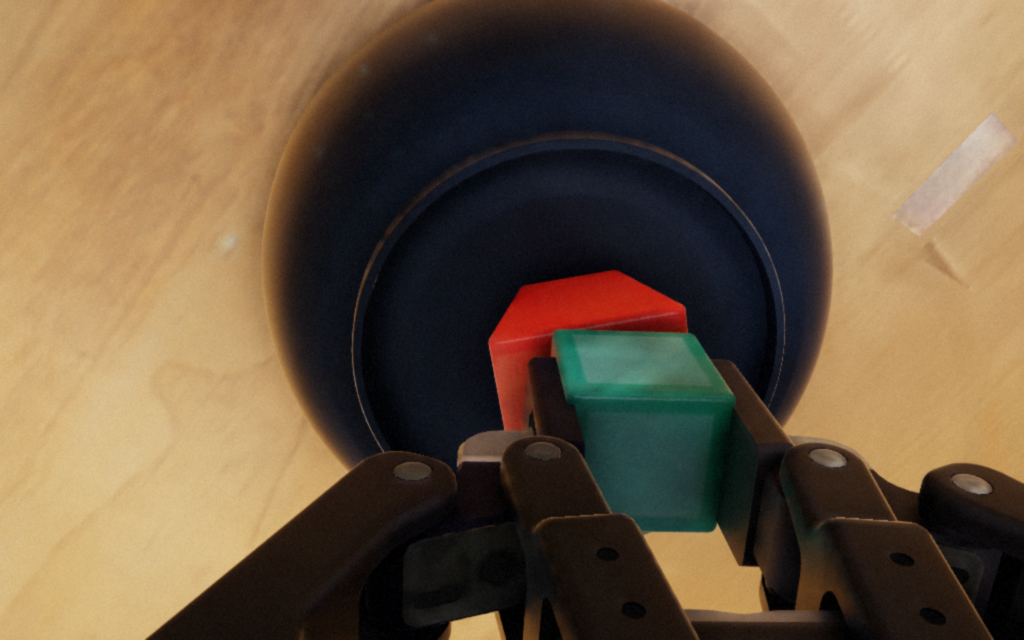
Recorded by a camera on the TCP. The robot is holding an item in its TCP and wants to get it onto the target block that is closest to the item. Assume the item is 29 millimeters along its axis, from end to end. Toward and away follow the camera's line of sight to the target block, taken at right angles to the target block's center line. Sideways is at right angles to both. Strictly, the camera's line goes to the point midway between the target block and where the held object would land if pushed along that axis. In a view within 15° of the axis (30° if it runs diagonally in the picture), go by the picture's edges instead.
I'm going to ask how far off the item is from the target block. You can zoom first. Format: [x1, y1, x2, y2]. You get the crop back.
[460, 250, 850, 640]
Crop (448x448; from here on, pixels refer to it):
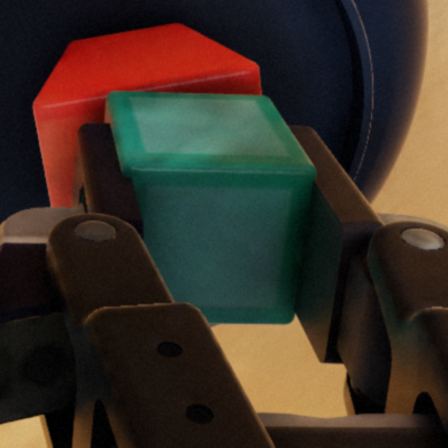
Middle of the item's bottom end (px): (181, 163)
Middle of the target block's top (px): (159, 182)
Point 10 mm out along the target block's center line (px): (168, 208)
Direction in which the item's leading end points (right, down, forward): [-0.05, -0.35, 0.93]
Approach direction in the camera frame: [-0.06, -0.36, 0.93]
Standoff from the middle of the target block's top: 2.1 mm
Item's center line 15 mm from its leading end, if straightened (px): (197, 203)
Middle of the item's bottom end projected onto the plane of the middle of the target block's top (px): (179, 158)
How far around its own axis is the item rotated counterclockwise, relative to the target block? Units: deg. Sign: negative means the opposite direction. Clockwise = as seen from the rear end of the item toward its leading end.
-12
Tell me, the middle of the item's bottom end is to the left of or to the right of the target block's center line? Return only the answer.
Right
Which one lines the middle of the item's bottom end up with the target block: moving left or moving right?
Left
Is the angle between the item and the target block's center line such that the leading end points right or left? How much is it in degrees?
1° right
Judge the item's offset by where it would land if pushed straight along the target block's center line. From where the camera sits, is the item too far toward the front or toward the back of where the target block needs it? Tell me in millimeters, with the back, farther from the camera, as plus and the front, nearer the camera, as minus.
-3.1 mm
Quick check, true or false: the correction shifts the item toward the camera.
False
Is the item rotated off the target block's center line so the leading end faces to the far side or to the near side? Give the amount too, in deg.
1° to the far side
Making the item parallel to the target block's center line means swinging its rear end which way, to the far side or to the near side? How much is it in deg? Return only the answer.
1° to the far side
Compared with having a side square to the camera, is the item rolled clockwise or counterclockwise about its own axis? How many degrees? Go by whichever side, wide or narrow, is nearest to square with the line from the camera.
24° clockwise
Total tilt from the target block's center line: 1°
